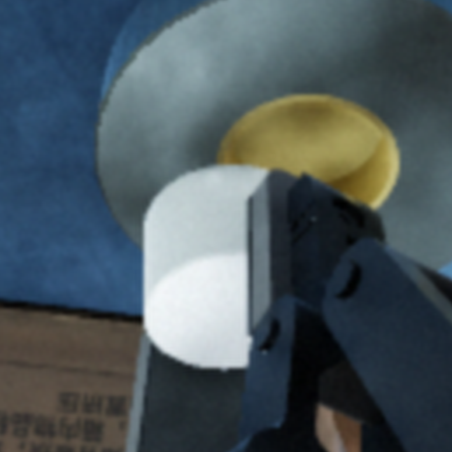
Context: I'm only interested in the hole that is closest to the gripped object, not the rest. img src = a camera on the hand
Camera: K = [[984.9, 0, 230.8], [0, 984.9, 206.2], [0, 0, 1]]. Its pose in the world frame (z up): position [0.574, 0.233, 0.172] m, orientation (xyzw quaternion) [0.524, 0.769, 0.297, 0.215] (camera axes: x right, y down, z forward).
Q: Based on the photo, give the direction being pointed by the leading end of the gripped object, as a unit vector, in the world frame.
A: [0.00, -0.13, -0.99]
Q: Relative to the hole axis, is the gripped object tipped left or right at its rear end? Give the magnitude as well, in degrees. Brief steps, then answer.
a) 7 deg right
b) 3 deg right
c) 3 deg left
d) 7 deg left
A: Leading end at (224, 221)
20 mm back along its center line: (235, 301)
If it were straight, that would be at (221, 298)
The difference has a component of 13.9 px right
At about 5.56 px/mm, that's 13.9 / 5.56 = 2.5 mm
Its rear end leans asin(2.5 / 20) = 7° that way, so its leading end points left
So: a
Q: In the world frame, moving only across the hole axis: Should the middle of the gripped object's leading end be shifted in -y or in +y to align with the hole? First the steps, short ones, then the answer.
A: Move right ≈ 16.6 mm, along [-0.39, 0.92, 0.00]
Move away from the camera ≈ -0.2 mm, along [0.92, 0.39, 0.00]
y: 16.6 × 0.92 + -0.2 × 0.39 = 15.2 mm
So: +y
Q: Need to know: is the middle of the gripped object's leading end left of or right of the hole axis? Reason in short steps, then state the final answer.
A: Leading end at (224, 221), hole at (307, 168)
Gap along the axis ≈ 15.1 mm
Pushed straight in, it lands at (226, 170)
Its miss has a component of 80.8 px left
Scale that way ≈ 4.88 px/mm
Offset = 80.8 / 4.88 = 16.6 mm
So: Left
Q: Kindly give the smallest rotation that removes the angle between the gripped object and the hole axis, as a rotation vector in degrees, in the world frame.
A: [8, 0, 0]
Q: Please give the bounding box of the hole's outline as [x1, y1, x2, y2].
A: [224, 101, 391, 228]
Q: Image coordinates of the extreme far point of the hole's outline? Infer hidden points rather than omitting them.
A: (305, 228)
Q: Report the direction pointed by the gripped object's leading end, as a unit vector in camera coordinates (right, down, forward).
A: [-0.11, -0.71, 0.69]
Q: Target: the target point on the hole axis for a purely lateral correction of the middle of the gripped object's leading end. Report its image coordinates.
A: (310, 219)
